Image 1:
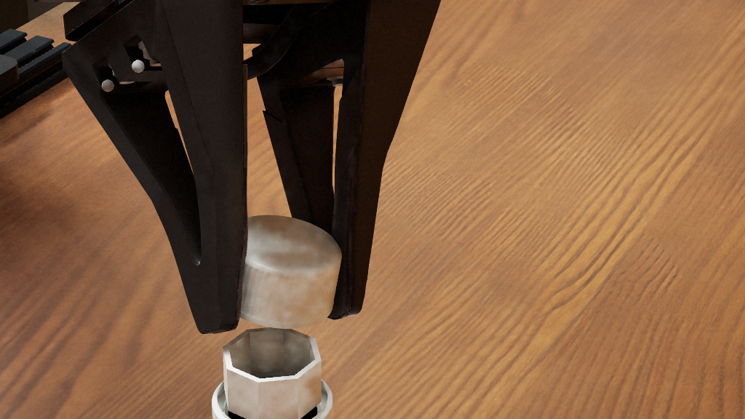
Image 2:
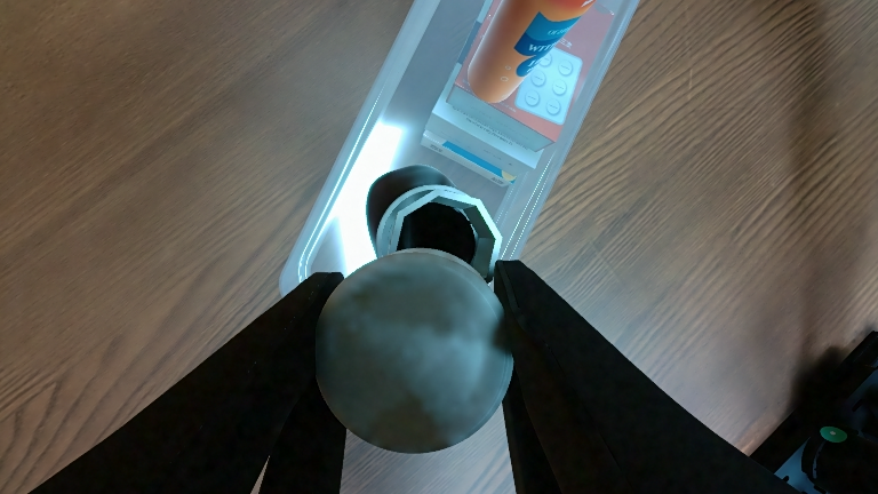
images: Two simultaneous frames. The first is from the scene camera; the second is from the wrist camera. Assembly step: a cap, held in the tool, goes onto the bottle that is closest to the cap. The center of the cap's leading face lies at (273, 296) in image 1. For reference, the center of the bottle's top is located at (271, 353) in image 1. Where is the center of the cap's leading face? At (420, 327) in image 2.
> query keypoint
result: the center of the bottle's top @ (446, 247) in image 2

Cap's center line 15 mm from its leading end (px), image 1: (283, 244)
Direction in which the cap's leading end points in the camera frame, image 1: [-0.19, 0.87, 0.46]
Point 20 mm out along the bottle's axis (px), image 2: (471, 254)
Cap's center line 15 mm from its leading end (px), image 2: (412, 354)
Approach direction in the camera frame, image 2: [-0.16, -0.05, 0.99]
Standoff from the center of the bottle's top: 6 mm
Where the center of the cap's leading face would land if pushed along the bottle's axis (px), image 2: (417, 318)
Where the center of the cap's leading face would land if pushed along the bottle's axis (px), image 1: (274, 317)
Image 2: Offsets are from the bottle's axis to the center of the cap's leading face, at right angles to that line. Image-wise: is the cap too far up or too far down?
Too far down
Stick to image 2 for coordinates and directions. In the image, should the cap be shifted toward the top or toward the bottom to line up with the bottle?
Toward the top
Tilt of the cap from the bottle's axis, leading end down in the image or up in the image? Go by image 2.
Down
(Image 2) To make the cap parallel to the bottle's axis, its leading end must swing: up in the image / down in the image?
Up
